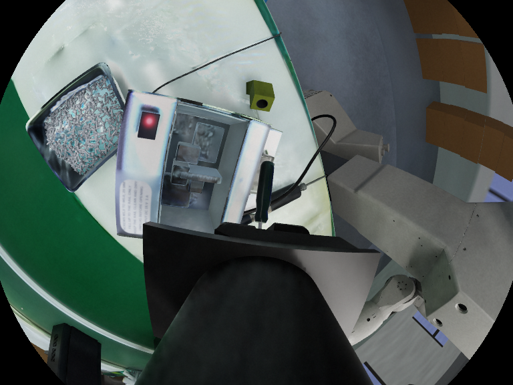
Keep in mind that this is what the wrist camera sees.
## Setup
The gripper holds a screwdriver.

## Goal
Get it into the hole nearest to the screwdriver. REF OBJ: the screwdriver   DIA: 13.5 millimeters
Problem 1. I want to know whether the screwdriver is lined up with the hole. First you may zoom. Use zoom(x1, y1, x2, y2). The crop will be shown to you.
zoom(150, 60, 320, 230)
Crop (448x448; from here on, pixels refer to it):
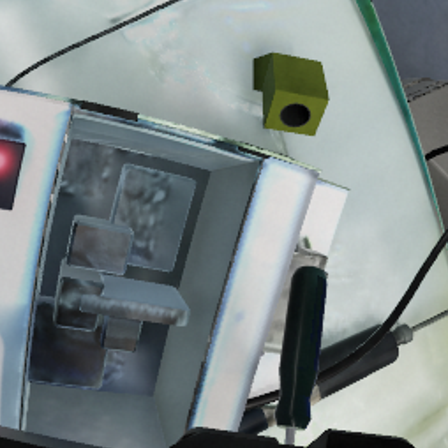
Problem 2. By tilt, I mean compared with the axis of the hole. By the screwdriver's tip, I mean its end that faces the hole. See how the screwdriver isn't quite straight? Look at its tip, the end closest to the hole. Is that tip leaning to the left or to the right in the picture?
Right
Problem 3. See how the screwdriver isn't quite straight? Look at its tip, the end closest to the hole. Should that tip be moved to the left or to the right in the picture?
Left
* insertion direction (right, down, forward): [-0.05, -0.90, 0.43]
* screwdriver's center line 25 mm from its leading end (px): x=303, y=332
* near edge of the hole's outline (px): x=294, y=104
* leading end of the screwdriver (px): x=310, y=269
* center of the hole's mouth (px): x=295, y=115
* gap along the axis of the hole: 99 mm
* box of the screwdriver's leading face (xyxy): [295, 262, 325, 276]
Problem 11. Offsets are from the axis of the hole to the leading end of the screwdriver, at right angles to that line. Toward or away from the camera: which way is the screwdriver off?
Toward the camera
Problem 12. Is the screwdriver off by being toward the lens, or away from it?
Toward the lens, 3 mm.
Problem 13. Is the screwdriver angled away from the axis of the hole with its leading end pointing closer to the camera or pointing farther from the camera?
closer
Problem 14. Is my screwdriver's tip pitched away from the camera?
No.
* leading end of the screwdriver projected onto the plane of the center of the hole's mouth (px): x=293, y=110
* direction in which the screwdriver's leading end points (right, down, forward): [0.13, -0.95, 0.29]
